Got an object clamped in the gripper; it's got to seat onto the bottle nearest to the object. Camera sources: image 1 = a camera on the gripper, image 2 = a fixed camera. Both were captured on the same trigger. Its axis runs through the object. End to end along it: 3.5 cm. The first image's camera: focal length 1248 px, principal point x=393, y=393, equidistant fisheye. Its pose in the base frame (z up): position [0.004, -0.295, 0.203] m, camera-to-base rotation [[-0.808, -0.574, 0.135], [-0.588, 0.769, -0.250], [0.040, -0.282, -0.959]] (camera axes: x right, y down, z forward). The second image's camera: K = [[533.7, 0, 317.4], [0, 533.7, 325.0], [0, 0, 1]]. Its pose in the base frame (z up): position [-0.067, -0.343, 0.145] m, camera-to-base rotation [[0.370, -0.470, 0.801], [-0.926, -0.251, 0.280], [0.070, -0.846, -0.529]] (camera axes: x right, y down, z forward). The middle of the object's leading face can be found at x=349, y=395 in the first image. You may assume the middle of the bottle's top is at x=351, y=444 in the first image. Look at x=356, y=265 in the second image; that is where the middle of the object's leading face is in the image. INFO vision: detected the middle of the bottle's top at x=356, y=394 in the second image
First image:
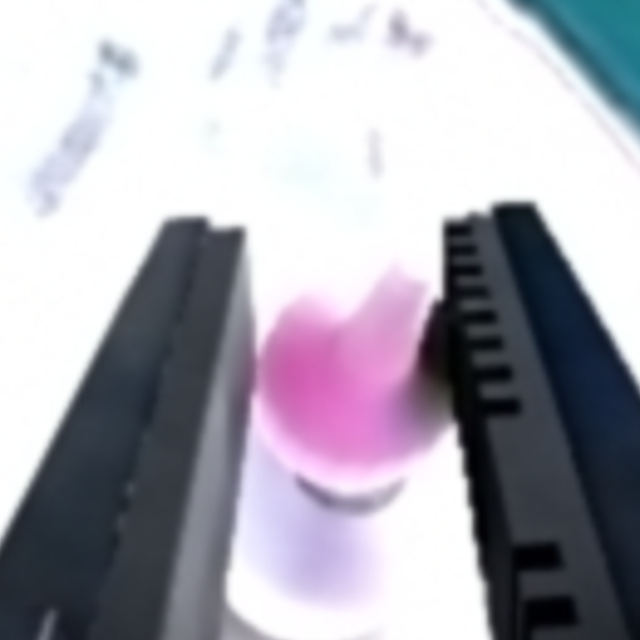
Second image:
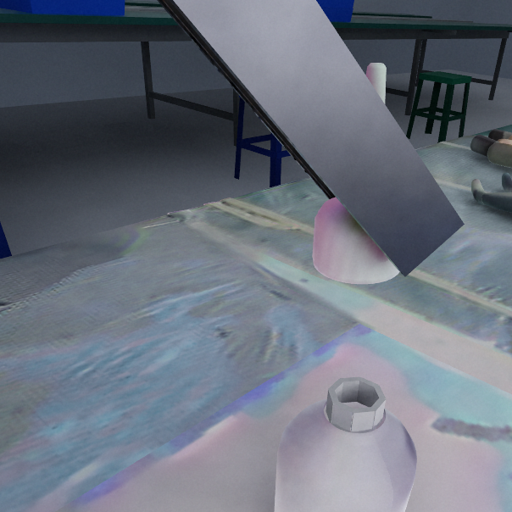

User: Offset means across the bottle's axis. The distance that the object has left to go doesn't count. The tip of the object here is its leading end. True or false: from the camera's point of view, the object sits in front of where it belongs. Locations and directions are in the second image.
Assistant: True

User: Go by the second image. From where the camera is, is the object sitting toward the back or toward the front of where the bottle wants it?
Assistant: front

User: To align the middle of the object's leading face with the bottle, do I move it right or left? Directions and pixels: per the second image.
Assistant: Right

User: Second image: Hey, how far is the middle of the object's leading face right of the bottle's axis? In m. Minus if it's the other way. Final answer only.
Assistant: -0.0033

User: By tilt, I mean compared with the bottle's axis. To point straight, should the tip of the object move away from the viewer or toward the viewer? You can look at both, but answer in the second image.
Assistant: toward

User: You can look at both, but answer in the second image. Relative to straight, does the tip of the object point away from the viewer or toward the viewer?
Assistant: away
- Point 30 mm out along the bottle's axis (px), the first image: x=353, y=359
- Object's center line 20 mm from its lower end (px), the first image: x=379, y=329
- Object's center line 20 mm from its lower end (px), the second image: x=366, y=161
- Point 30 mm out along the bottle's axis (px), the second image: x=373, y=270
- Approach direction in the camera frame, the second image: [-0.07, 0.85, 0.53]
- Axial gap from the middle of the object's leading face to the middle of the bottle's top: 0.0311 m
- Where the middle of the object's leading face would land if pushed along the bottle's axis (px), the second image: x=341, y=394
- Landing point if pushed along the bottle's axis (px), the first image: x=348, y=475

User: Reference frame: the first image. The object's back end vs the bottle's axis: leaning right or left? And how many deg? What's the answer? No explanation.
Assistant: 6 deg right

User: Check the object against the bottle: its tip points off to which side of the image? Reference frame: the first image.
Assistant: Left
